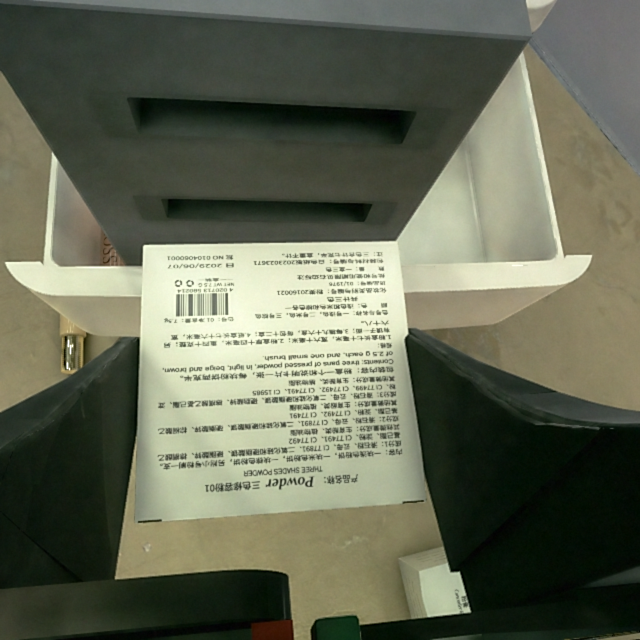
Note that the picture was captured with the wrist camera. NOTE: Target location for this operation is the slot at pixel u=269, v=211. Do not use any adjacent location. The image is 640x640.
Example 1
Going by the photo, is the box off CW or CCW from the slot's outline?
It's off 2° CCW.
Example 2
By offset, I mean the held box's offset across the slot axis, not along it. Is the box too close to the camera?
Yes.
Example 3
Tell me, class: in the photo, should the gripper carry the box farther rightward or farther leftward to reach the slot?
It should carry it farther leftward.
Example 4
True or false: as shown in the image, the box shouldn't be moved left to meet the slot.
False
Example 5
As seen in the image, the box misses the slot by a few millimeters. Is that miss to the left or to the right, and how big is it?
To the right, 1.4 mm
